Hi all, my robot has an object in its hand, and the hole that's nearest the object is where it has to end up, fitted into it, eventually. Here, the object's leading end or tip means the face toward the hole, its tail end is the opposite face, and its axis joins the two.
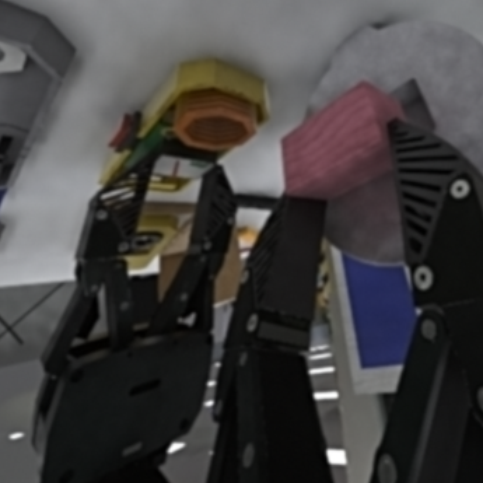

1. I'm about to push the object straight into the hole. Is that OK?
No. Move the object 15.8 mm up in the image. Then push it straight in.
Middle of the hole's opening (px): (377,129)
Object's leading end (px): (363,152)
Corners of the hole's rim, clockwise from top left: (332,129), (414,76), (437,128), (342,178)
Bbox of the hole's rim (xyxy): [332, 76, 437, 178]
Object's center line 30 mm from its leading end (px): (327,140)
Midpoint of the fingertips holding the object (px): (352,155)
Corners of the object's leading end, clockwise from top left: (320,150), (400,101), (420,155), (329,200)
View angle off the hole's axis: 39 deg
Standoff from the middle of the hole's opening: 3.3 mm
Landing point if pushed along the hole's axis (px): (366,154)
